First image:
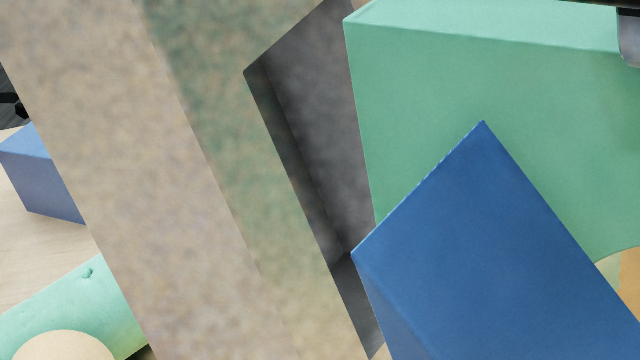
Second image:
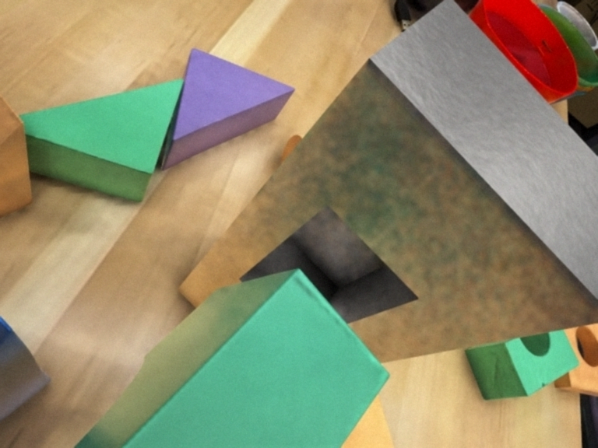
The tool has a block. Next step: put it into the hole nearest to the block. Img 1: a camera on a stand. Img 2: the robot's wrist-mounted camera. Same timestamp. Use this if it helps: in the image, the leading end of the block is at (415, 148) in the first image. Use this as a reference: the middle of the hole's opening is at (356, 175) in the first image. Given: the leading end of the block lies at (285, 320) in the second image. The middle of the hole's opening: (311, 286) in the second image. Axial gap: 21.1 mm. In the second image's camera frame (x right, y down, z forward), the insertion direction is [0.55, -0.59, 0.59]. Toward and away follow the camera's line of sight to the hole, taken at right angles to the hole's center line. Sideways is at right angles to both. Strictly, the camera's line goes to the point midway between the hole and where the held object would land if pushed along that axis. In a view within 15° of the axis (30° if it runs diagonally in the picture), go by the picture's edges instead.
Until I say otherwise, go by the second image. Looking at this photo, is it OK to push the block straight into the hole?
Not yet. Tilt the block's back end 4° right and 8° closer to the camera, pivoting on its leading end. Twist it 7° counterclockwise, as seen from its back end. Shift the block 0.8 cm farther from the camera. Then slide it straight in.
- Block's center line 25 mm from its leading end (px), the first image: (516, 167)
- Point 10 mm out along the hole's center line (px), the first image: (391, 175)
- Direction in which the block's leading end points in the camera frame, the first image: [-0.78, -0.17, 0.60]
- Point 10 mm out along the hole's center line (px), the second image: (296, 305)
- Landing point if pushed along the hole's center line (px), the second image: (319, 277)
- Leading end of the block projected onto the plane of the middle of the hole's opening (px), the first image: (340, 147)

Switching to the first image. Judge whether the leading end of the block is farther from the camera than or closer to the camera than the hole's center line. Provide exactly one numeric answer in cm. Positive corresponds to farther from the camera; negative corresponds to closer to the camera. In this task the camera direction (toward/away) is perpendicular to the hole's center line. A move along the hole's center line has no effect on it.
-0.6

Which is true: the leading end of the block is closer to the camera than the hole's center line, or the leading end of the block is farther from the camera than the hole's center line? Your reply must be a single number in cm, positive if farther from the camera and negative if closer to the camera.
-0.6
